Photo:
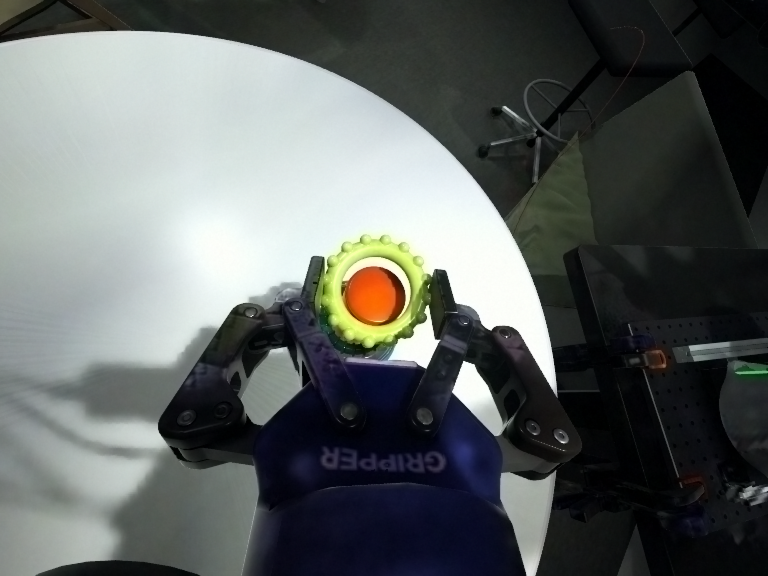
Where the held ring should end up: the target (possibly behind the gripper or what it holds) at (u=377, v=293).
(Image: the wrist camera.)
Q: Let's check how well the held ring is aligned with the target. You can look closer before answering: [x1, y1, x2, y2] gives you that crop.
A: [310, 200, 470, 360]
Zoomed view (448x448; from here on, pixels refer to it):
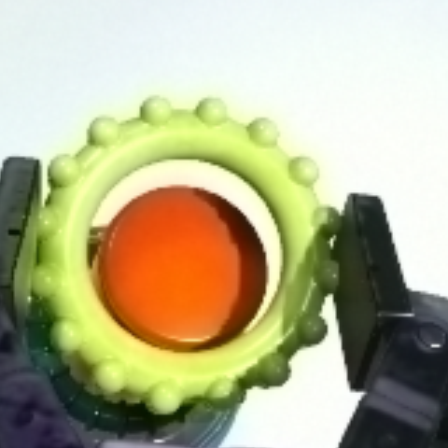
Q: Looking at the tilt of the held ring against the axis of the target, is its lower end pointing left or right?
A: right
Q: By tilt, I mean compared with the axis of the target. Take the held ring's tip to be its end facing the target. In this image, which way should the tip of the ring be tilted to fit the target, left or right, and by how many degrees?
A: Left, 6 degrees
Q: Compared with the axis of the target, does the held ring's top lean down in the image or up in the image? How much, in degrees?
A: down, 9°
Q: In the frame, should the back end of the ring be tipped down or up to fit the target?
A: up
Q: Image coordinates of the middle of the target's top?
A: (188, 262)
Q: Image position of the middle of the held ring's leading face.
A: (182, 259)
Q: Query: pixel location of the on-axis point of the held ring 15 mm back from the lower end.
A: (190, 249)
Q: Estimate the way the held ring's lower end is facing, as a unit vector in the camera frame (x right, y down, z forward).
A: [-0.13, 0.15, 0.98]
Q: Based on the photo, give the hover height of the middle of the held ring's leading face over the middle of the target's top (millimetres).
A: 8 mm
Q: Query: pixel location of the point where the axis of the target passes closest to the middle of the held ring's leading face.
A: (195, 252)
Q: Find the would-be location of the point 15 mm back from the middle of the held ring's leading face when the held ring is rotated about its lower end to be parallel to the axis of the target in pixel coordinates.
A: (198, 238)
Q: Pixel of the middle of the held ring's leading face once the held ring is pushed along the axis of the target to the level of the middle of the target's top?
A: (175, 269)
